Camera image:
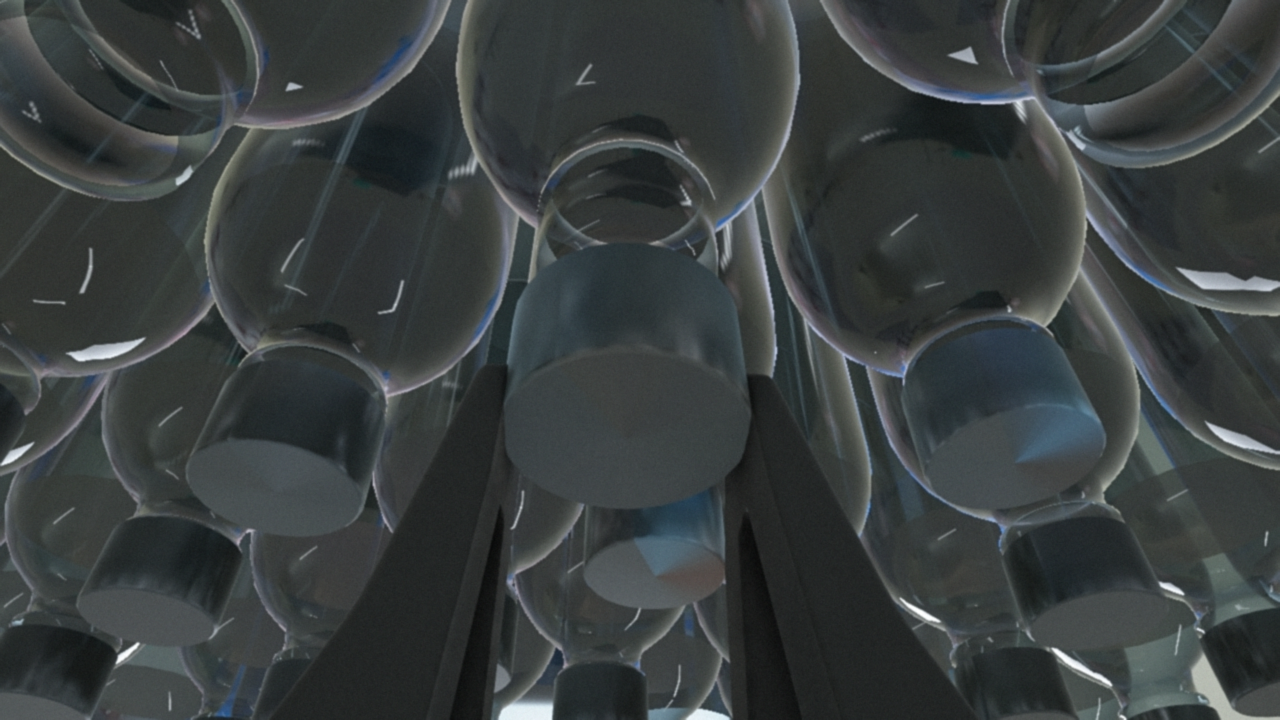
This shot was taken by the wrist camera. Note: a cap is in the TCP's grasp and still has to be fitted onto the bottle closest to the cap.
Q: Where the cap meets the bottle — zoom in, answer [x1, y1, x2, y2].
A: [440, 110, 880, 550]
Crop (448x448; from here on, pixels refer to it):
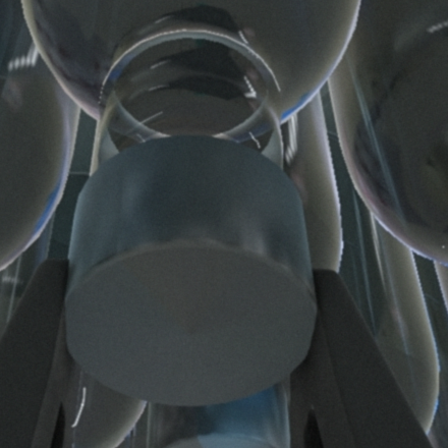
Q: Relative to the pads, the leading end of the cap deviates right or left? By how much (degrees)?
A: 0°
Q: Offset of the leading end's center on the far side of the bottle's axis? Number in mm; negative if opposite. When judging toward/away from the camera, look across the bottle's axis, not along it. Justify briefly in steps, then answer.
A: Leading end at (189, 226), bottle at (189, 188)
Gap along the axis ≈ 9.1 mm
Pushed straight on, it lands at (190, 178)
Its miss has a component of 10.4 px closer to the camera
Scale that way ≈ 5.78 px/mm
Offset = 10.4 / 5.78 = 1.8 mm
Answer: -1.8
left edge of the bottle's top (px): (96, 187)
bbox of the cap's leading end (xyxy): [75, 135, 303, 302]
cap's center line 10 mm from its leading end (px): (189, 287)
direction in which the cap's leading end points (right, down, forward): [-0.01, -0.71, 0.70]
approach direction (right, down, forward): [-0.01, -0.72, 0.69]
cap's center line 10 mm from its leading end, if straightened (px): (189, 287)
